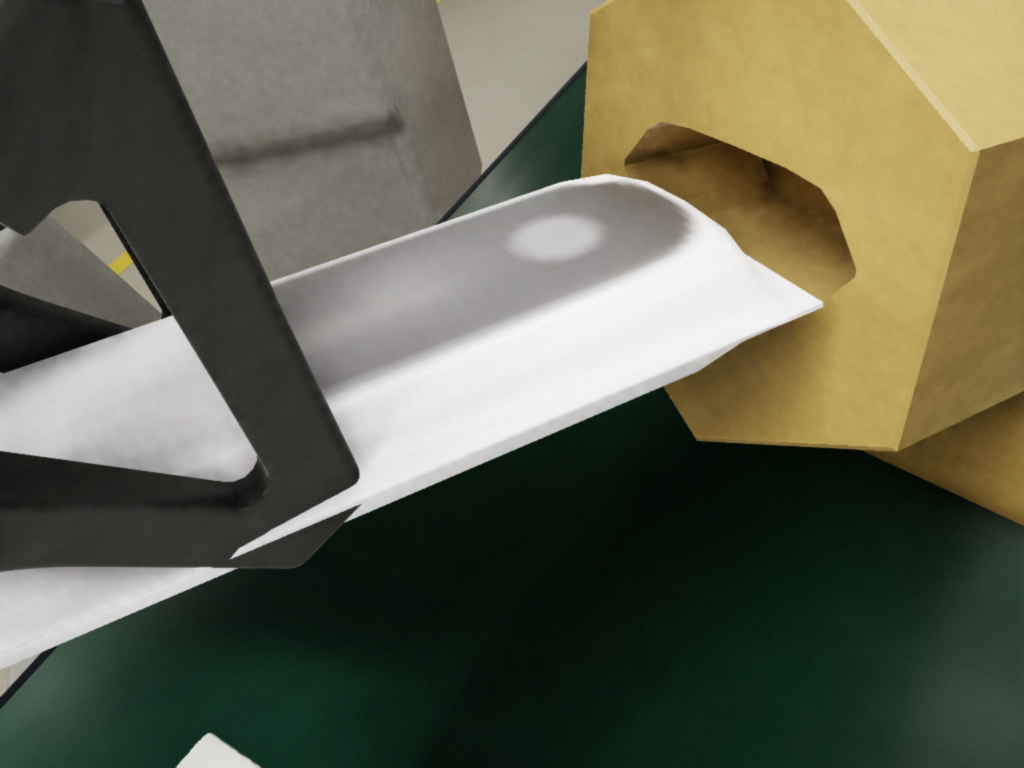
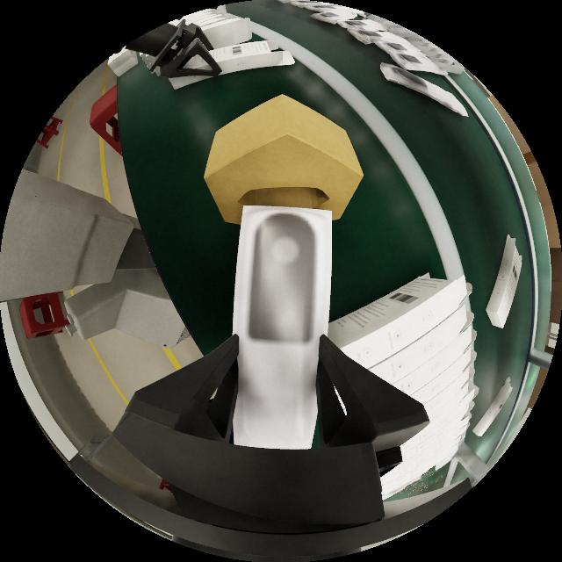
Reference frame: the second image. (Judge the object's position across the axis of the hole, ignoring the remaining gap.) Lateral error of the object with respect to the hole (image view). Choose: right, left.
Right

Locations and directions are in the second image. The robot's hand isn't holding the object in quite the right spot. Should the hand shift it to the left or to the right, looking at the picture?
It should shift it to the left.

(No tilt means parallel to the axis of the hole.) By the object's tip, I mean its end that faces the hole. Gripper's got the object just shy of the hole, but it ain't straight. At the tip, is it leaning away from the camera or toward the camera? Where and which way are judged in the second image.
Toward

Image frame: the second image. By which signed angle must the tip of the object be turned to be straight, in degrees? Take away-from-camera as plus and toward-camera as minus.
+8°

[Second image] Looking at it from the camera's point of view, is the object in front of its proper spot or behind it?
behind

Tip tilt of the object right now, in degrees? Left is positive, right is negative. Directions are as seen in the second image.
-6°

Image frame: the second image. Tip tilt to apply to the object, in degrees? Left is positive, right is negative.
+6°
